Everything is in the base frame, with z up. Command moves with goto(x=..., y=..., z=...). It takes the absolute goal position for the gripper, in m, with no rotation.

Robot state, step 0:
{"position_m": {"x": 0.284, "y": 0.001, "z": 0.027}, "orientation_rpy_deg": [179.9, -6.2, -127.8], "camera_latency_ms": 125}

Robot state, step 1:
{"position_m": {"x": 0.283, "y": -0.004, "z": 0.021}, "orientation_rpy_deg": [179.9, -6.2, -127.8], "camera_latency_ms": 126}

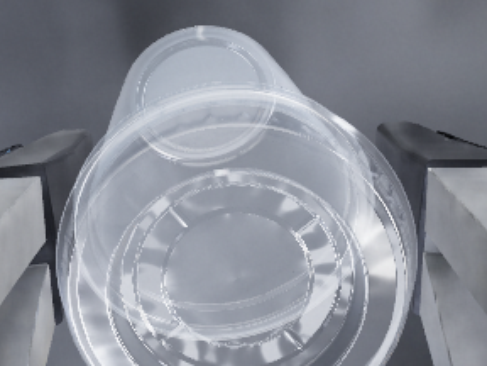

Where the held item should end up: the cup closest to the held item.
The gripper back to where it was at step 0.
goto(x=0.284, y=0.001, z=0.027)

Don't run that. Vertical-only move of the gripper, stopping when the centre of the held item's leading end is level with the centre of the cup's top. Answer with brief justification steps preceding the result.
Now at {"x": 0.283, "y": -0.004, "z": 0.021}
Move by {"x": 0.000, "y": 0.000, "z": -0.012}
x: 0.283 + 0.000 = 0.283
y: -0.004 + 0.000 = -0.004
z: 0.021 - 0.012 = 0.009
=> goto(x=0.283, y=-0.004, z=0.009)
